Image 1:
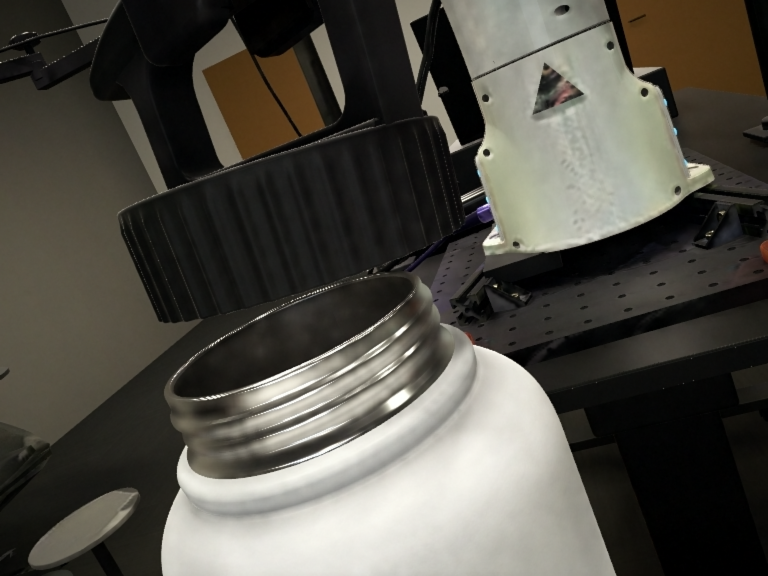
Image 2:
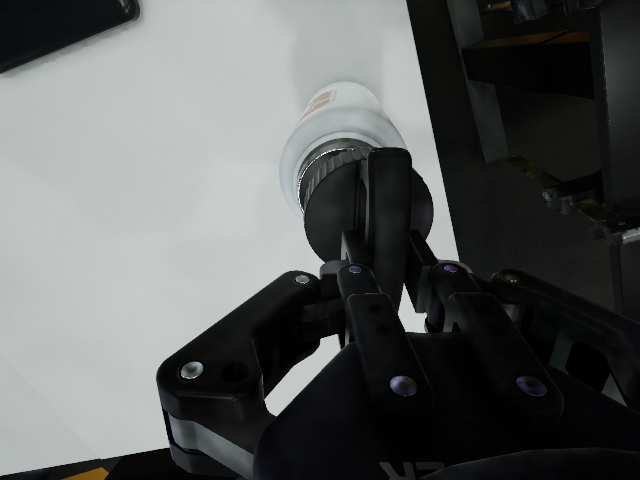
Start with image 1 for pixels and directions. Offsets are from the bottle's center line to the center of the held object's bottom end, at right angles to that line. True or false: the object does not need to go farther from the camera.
True
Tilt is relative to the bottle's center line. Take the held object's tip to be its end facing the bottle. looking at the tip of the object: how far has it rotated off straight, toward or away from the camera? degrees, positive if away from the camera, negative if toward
-2.4°
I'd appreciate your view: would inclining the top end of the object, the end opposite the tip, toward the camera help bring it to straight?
Yes
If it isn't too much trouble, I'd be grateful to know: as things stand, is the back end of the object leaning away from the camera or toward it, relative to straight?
Away
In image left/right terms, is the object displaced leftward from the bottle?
No
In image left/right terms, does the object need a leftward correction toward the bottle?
Yes
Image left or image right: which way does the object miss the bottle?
Image right
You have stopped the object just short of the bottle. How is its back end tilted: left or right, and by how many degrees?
Right, 5.5°
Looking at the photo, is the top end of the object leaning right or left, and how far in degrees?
Right, 5.5°
